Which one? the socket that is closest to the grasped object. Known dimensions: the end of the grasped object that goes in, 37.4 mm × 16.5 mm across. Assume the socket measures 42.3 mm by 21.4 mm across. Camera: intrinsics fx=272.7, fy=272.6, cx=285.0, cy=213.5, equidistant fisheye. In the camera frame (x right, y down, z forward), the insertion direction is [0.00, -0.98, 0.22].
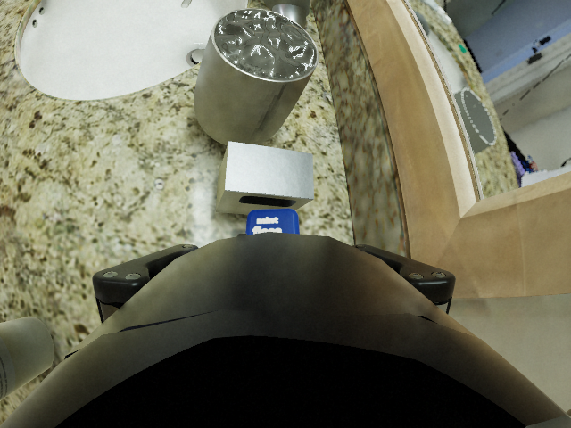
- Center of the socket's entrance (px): [267, 201]
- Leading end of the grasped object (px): [273, 211]
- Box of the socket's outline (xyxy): [238, 196, 296, 206]
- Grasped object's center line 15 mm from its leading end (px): [272, 231]
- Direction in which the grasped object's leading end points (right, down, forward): [0.00, -0.89, 0.45]
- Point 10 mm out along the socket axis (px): [267, 214]
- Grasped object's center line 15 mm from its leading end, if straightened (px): [272, 232]
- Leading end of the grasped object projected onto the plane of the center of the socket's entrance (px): [273, 199]
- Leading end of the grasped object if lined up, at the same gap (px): [267, 213]

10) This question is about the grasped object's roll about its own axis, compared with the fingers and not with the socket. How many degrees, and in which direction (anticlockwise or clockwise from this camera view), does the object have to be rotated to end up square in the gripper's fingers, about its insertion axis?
7°, clockwise

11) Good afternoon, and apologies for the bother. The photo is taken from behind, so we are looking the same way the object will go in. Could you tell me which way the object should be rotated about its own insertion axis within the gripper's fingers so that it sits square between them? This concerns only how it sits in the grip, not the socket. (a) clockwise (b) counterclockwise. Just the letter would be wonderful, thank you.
a

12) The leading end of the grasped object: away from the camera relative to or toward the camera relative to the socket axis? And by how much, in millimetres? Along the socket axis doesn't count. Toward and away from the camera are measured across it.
Hard to tell from this view: somewhere between 12.0 mm toward and 1.0 mm away. I'd look again from closer, or from another side.

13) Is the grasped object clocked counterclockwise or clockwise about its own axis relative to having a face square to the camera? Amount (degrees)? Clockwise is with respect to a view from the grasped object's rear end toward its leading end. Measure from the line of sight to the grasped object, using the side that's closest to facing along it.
Counterclockwise, 6°

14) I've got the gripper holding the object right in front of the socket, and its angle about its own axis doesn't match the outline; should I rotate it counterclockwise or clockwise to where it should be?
Rotate it 23° clockwise.

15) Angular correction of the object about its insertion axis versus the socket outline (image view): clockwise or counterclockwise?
clockwise

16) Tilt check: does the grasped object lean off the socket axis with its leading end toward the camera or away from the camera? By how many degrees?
Away, 14°

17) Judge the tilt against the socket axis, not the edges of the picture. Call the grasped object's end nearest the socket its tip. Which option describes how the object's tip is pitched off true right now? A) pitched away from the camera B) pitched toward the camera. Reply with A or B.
A
